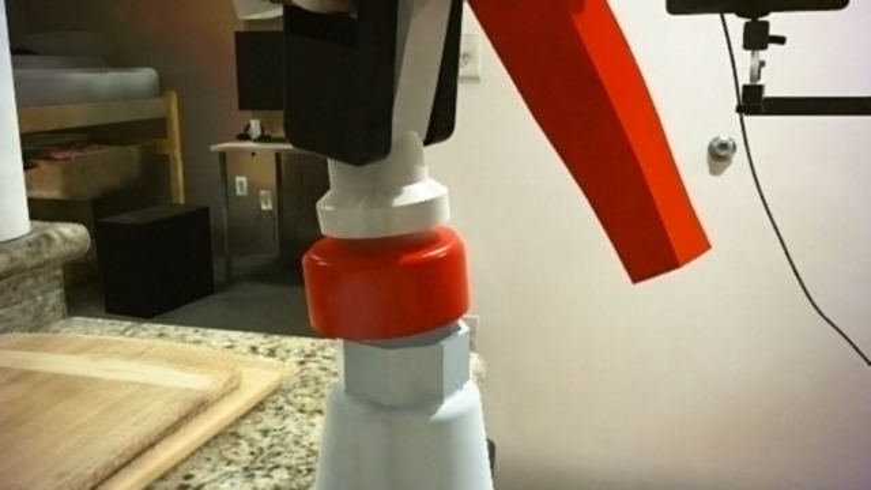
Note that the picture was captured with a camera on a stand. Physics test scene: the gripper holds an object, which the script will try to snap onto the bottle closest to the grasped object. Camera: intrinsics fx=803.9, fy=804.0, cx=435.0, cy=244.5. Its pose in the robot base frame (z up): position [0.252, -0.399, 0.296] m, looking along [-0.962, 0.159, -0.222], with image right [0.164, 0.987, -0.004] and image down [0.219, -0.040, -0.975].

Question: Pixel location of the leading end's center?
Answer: (390, 310)
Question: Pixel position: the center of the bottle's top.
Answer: (402, 326)
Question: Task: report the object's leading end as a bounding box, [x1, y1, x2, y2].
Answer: [310, 285, 470, 340]
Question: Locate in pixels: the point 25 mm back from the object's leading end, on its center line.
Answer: (376, 191)
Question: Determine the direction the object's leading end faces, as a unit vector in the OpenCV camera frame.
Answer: [0.10, 0.96, 0.25]
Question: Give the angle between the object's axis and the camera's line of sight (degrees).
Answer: 71.5°
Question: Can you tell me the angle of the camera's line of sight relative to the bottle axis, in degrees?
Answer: 71.4°
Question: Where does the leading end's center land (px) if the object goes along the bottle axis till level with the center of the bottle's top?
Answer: (390, 322)
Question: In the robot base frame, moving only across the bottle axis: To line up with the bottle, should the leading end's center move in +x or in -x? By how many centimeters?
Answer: +x, 0.28 cm
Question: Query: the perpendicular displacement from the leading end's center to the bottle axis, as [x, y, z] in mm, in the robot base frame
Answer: [2.8, 2.0, 0.0]
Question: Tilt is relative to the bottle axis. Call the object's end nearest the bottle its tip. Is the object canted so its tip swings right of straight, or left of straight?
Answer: Right
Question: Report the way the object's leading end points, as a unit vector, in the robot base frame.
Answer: [-0.01, 0.10, -1.00]
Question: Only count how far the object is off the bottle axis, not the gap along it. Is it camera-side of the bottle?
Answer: No.
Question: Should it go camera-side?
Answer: Yes.
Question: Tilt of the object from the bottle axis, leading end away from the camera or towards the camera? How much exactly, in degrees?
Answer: Away, 1.2°
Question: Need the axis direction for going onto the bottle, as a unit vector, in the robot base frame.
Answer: [0.00, 0.00, -1.00]
